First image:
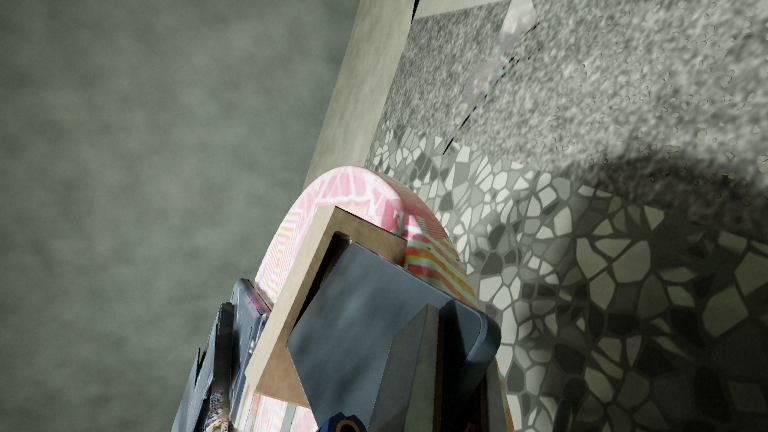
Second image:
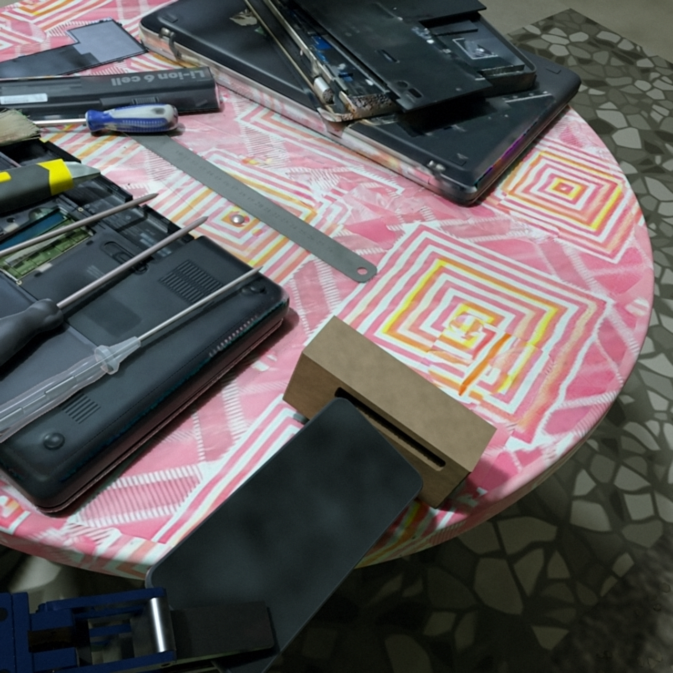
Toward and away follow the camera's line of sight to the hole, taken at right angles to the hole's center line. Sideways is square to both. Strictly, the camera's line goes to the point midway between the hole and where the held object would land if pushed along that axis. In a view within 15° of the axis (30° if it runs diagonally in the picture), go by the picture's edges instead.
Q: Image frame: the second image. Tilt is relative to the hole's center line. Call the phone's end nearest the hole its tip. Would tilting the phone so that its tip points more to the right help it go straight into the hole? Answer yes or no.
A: no

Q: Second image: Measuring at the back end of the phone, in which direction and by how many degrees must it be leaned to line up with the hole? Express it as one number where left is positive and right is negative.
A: -6.8°

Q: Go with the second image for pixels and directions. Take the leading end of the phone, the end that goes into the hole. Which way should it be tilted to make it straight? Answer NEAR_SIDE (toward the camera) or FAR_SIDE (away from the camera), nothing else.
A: NEAR_SIDE

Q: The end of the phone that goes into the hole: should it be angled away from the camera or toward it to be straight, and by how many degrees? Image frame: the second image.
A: Toward the camera, 2.1°

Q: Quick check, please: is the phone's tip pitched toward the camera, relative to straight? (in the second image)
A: No

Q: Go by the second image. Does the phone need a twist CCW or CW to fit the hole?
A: It needs an 8.1° twist CCW.

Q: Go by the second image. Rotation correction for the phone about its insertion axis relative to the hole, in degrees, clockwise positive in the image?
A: -8.1
